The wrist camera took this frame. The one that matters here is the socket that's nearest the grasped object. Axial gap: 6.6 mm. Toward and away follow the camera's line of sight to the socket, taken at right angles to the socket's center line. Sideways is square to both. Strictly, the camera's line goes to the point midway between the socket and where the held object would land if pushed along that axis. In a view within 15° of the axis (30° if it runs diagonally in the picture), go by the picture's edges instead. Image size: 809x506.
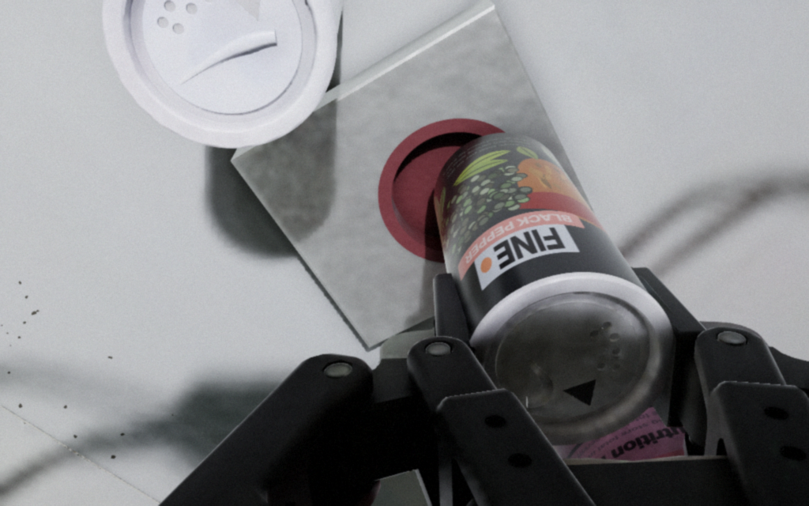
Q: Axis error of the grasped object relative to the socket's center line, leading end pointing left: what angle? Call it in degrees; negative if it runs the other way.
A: 0
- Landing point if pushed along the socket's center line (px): (495, 187)
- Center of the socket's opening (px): (456, 194)
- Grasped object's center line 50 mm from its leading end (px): (531, 275)
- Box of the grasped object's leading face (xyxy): [434, 132, 564, 253]
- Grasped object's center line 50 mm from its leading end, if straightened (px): (532, 275)
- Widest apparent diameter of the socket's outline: 130 px
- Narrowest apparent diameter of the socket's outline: 118 px
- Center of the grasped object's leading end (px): (499, 195)
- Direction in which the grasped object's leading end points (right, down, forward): [-0.04, -0.47, 0.88]
